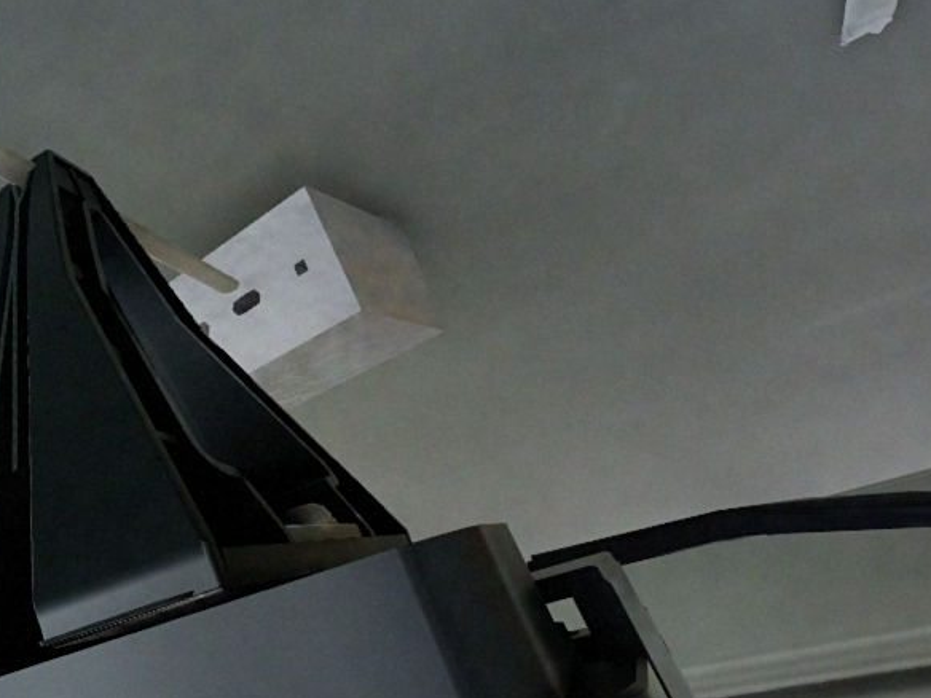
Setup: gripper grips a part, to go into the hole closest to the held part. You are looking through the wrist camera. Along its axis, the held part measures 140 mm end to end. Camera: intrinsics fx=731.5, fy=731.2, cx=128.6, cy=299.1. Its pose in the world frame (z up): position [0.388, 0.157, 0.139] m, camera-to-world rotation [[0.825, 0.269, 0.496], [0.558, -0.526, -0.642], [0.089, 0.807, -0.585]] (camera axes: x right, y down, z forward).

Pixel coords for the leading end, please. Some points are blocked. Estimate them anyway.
(233, 289)
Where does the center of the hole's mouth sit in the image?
(246, 302)
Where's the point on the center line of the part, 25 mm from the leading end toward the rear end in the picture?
(184, 262)
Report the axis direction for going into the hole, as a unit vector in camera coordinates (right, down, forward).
[0.70, 0.12, 0.70]
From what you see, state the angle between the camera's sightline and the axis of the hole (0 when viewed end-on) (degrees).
36
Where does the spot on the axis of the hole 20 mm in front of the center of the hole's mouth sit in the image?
(196, 292)
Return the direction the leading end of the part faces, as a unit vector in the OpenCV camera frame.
[0.56, 0.24, 0.79]
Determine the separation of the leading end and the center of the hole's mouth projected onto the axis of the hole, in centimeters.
0.4
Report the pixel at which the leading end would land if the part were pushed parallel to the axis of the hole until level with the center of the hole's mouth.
(242, 291)
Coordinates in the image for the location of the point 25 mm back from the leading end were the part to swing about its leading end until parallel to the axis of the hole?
(168, 274)
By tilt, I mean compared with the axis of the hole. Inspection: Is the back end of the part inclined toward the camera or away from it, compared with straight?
The back end is inclined 8° toward the camera.
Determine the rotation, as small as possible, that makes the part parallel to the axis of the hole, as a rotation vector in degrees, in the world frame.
[3, 1, 11]
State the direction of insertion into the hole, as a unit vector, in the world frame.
[0.96, -0.13, -0.25]
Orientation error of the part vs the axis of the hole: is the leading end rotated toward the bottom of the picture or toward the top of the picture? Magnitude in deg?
8° down
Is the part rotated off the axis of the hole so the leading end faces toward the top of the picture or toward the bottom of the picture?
down
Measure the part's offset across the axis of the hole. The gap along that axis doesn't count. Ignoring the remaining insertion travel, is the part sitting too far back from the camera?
Yes.
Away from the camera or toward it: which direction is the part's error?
Away from the camera.
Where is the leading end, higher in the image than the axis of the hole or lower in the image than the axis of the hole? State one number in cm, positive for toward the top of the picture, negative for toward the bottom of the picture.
0.3
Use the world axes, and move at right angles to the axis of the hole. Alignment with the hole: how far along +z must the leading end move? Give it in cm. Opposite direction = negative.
0.3
